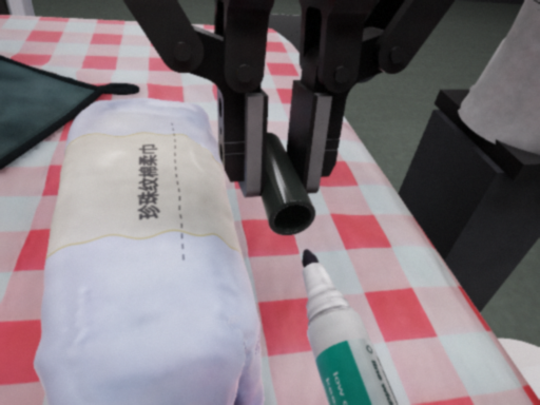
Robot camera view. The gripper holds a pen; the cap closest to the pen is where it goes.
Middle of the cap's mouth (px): x=292, y=219
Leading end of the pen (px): x=305, y=250
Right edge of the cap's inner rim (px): x=310, y=212
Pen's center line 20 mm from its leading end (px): x=325, y=303
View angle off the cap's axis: 48 degrees
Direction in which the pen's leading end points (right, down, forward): [-0.23, -0.69, 0.68]
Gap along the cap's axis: 11.0 mm
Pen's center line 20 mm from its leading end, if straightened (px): x=325, y=302
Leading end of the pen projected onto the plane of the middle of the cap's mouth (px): x=296, y=226

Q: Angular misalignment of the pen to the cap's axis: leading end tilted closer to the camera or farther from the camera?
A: Closer

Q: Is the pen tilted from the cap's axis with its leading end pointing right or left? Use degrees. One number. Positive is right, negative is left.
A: 1

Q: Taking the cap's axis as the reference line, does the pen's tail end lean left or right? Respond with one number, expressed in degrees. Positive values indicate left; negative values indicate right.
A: 1

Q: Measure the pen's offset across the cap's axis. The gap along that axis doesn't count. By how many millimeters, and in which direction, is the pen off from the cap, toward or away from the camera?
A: 4.3 mm away from the camera

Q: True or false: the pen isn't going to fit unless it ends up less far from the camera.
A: True
